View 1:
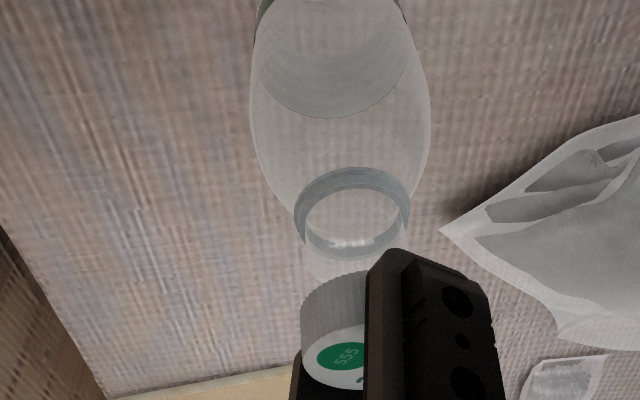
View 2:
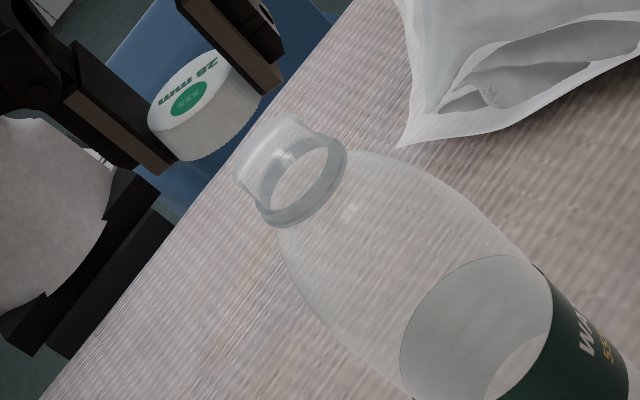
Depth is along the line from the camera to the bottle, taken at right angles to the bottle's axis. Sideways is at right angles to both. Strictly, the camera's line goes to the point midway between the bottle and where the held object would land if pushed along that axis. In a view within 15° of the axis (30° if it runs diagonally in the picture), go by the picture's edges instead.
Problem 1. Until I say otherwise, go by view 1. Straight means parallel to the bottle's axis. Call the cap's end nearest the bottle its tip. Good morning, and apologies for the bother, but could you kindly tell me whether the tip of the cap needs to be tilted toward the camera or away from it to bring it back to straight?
Away
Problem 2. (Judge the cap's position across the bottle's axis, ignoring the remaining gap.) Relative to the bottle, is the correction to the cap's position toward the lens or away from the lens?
Away from the lens
